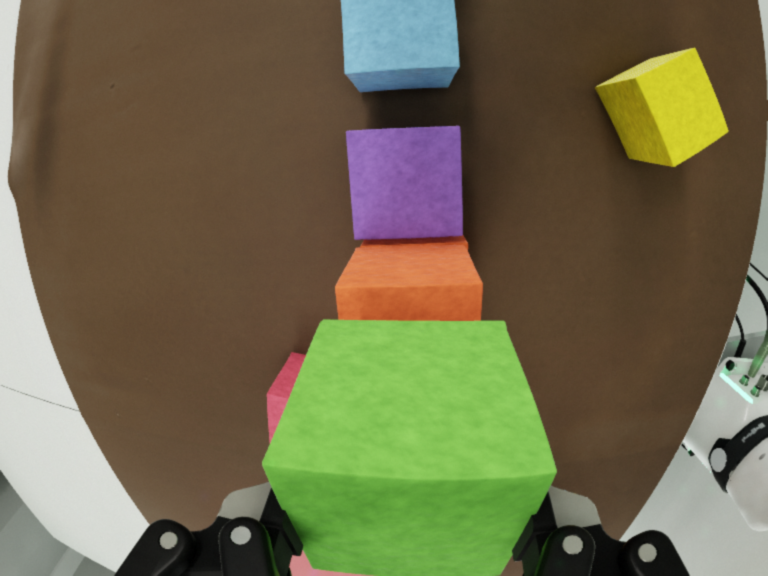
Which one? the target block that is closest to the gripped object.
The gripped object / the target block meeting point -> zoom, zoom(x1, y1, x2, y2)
zoom(140, 106, 610, 576)
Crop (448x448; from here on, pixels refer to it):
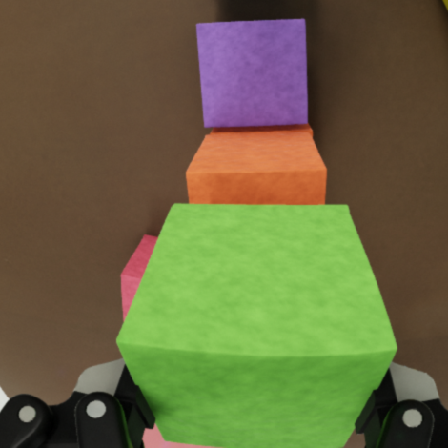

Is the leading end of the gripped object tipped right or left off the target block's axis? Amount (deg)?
Right, 1 deg

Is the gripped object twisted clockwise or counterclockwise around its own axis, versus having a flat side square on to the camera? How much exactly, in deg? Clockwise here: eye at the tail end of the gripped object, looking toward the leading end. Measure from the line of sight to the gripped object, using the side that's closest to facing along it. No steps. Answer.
Counterclockwise, 1 deg
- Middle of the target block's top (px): [257, 233]

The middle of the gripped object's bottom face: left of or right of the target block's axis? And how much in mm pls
Right, 1.1 mm

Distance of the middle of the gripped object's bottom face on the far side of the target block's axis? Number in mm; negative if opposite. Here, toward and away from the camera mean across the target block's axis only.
0.1
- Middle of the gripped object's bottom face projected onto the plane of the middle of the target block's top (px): [260, 233]
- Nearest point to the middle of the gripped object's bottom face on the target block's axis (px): [257, 270]
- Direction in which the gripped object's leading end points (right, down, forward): [0.08, -0.43, 0.90]

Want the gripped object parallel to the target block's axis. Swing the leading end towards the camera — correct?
No

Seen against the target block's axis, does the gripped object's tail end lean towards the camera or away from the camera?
Away

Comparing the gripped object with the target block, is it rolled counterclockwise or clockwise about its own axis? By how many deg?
Clockwise, 1 deg
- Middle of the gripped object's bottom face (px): [260, 271]
